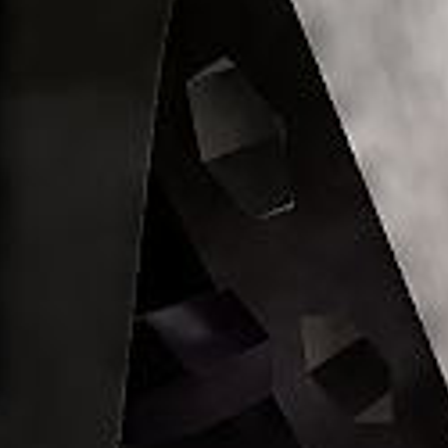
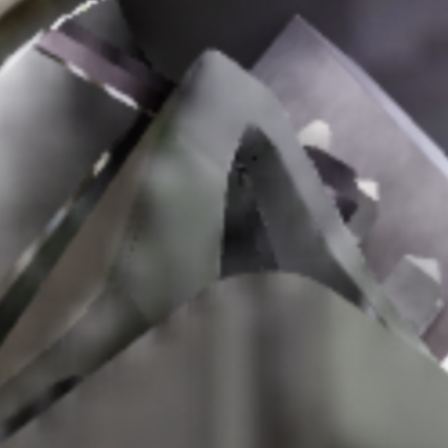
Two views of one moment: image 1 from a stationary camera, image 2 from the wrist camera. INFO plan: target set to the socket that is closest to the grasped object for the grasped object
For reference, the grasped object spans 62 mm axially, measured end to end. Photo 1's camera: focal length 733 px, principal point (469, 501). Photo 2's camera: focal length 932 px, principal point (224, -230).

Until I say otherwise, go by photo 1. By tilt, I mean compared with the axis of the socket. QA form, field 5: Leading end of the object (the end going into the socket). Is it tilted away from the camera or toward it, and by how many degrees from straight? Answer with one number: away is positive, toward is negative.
6°
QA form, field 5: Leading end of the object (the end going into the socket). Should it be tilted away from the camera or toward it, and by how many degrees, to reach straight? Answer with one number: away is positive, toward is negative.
-6°
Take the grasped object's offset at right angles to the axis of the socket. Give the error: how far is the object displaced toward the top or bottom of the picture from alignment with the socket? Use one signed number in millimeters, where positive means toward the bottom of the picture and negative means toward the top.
-8.0 mm
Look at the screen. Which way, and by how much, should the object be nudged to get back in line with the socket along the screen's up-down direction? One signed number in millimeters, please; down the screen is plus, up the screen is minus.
+8.0 mm
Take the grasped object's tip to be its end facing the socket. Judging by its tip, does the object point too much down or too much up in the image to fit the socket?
down
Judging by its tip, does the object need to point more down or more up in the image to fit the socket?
up
